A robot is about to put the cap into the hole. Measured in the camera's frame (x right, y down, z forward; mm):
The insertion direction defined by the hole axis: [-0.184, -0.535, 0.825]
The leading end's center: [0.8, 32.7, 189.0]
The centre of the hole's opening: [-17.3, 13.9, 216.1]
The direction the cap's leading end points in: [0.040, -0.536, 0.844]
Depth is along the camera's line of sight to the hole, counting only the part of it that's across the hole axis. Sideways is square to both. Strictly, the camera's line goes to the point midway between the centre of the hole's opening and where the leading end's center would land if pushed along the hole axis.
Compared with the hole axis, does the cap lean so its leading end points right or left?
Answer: right
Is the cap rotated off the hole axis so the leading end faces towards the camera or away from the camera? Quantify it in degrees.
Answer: away, 3 degrees
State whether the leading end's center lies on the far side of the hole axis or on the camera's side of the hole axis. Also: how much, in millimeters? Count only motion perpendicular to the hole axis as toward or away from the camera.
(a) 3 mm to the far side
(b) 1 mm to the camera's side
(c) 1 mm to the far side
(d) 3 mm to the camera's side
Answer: a
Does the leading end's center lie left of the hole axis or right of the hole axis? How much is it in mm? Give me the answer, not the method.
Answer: right, 11 mm
